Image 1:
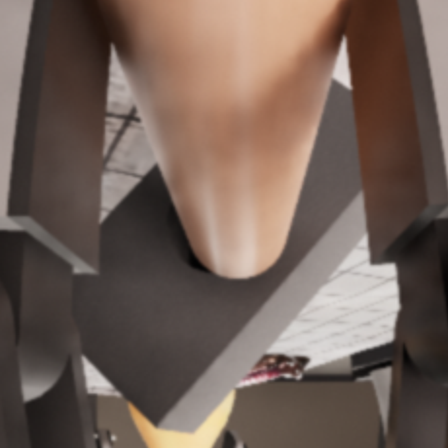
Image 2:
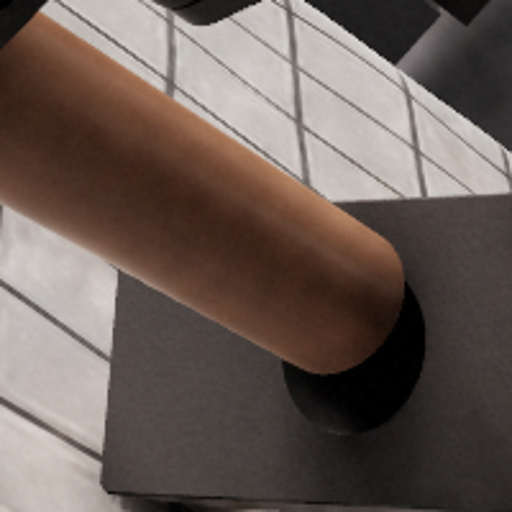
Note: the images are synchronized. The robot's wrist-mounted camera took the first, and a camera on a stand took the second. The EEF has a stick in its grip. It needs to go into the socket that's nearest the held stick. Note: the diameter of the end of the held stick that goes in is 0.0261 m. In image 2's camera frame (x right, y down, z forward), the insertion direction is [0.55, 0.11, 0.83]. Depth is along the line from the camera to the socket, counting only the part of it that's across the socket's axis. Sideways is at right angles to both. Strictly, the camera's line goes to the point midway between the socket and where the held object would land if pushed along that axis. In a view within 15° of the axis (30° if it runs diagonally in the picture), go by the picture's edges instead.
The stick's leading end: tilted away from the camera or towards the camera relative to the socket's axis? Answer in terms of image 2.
towards

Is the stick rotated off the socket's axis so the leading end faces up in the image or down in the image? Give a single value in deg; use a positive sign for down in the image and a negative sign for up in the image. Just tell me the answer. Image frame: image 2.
11.3

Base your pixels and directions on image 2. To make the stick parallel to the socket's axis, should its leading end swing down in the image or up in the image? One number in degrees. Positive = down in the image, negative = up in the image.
-11.3

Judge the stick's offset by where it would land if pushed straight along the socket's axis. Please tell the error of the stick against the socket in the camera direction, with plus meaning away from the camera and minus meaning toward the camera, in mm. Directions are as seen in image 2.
+2.0 mm

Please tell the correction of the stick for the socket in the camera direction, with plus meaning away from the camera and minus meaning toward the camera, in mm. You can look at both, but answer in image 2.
-2.0 mm
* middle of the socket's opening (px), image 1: (219, 220)
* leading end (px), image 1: (237, 230)
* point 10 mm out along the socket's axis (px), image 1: (211, 207)
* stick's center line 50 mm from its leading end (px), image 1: (235, 174)
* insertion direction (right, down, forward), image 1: [0.12, 0.44, 0.89]
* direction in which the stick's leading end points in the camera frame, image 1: [-0.05, 0.33, 0.94]
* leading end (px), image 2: (342, 303)
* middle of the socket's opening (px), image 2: (352, 347)
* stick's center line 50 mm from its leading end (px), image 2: (154, 188)
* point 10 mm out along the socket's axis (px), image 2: (317, 339)
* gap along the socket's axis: 3.0 mm
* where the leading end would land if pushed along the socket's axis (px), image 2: (352, 305)
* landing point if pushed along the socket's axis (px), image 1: (239, 234)

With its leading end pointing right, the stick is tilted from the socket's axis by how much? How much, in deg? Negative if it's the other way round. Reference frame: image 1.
-5.2

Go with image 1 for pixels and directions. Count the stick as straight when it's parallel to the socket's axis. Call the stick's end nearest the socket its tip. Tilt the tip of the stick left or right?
Right
